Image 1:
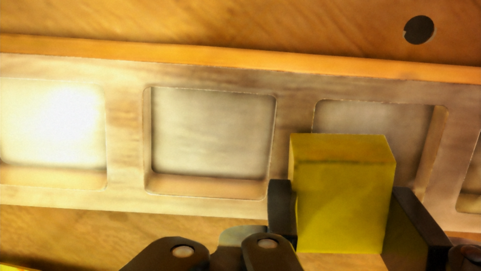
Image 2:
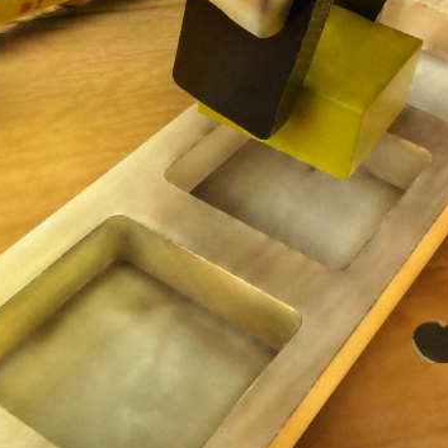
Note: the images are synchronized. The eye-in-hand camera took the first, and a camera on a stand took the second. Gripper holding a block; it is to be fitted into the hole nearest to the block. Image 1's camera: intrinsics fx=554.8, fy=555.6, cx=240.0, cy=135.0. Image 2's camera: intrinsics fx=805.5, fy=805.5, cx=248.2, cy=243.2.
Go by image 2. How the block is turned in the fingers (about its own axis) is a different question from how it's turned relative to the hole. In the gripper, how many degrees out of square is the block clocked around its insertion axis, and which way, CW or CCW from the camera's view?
3° CCW
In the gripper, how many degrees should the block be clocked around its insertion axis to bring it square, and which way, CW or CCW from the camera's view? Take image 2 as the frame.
3° CW
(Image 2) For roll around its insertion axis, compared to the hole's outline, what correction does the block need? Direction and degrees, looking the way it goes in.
Clockwise 3°
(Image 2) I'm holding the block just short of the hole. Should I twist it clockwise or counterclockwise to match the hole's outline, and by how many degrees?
Clockwise, 3 degrees.
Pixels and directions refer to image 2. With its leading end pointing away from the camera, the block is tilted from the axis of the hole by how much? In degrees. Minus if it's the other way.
0
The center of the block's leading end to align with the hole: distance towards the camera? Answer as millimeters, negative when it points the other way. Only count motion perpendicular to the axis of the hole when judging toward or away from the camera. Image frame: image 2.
13.1
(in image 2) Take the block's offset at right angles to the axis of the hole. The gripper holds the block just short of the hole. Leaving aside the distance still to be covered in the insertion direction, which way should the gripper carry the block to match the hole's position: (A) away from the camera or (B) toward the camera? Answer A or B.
B
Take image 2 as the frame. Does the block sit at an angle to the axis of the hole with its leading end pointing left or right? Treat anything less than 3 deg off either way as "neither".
neither
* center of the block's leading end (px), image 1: (332, 179)
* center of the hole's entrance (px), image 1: (371, 157)
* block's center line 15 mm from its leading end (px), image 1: (339, 207)
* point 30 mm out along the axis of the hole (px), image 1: (393, 217)
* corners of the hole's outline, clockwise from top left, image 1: (316, 97), (449, 105), (420, 210), (300, 203)
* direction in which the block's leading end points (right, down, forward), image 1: [0.01, -0.47, 0.88]
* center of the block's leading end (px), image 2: (303, 109)
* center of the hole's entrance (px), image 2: (302, 165)
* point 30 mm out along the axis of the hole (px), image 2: (329, 24)
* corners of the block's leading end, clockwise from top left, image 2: (195, 112), (266, 47), (405, 107), (346, 183)
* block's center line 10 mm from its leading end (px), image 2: (312, 67)
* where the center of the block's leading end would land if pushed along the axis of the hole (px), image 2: (301, 121)
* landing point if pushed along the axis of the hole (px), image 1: (331, 174)
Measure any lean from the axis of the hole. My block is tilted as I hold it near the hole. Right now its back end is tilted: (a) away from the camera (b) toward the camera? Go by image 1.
b
